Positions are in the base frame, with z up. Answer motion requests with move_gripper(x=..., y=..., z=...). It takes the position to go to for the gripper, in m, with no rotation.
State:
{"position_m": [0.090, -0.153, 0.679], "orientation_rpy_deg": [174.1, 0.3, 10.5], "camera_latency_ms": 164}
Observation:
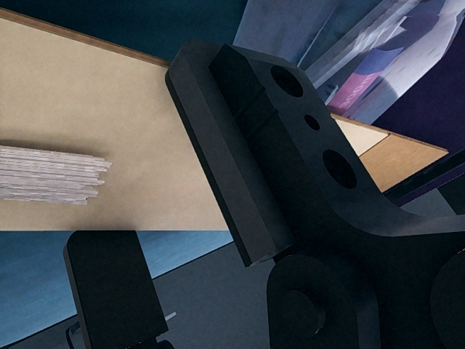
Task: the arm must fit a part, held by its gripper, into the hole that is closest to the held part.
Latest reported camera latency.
164 ms
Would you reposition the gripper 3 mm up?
move_gripper(x=0.090, y=-0.153, z=0.682)
